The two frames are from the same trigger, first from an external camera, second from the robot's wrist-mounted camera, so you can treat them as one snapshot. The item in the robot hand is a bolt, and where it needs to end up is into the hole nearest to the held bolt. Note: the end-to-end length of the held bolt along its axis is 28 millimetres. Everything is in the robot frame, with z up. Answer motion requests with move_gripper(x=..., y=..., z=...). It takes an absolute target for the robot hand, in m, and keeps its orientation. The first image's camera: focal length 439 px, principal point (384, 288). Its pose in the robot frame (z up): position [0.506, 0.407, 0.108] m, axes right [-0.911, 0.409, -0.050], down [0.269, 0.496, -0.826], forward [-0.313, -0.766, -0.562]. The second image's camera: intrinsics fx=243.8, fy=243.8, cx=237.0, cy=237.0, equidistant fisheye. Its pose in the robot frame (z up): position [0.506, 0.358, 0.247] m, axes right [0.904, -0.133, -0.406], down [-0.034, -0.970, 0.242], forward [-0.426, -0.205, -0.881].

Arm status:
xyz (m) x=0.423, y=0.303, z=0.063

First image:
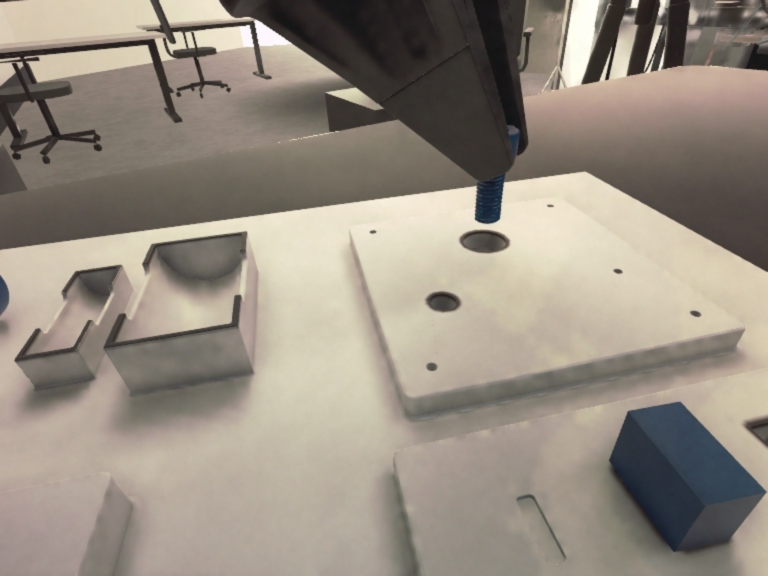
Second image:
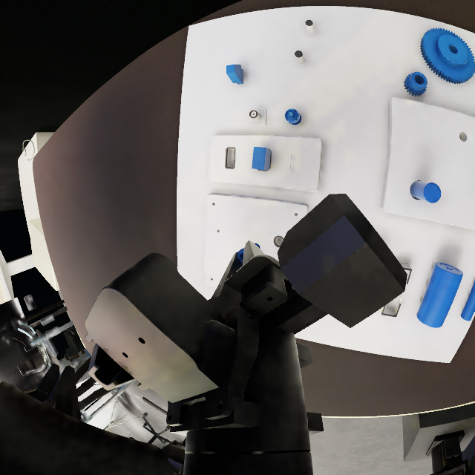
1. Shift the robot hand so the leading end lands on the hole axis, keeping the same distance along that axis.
move_gripper(x=0.437, y=0.300, z=0.063)
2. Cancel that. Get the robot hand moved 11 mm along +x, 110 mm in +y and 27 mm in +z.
move_gripper(x=0.434, y=0.413, z=0.090)
